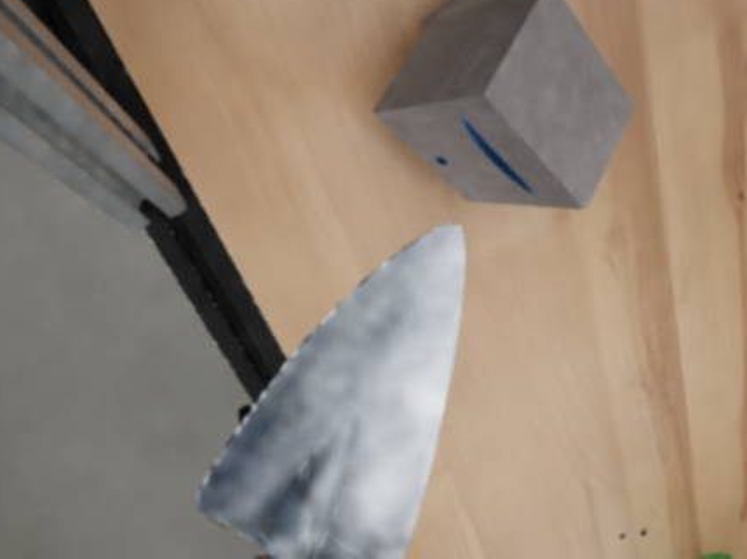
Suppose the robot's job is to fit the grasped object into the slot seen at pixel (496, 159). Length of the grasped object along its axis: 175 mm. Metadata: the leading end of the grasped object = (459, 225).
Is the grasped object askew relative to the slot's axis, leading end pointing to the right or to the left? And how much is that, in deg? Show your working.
Leading end at (459, 225)
50 mm back along its center line: (348, 427)
If it were straight, that would be at (349, 426)
The difference has a component of 0.3 px to the right
At about 4.85 px/mm, that's 0.3 / 4.85 = 0.1 mm
Its back end leans asin(0.1 / 50) = 0° that way
So: 0°

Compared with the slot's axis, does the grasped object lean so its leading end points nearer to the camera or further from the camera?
further

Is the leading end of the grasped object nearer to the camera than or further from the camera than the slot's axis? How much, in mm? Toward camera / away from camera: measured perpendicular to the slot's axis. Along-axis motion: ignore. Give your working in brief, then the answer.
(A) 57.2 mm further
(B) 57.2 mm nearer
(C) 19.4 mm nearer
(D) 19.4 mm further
Leading end at (459, 225), slot at (496, 159)
Gap along the axis ≈ 28.6 mm
Pushed straight in, it lands at (511, 128)
Its miss has a component of 34.0 px nearer to the camera
Scale that way ≈ 1.75 px/mm
Offset = 34.0 / 1.75 = 19.4 mm
So: C

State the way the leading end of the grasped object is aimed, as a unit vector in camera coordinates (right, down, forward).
[0.47, -0.83, 0.31]

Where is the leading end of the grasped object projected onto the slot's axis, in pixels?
(449, 244)
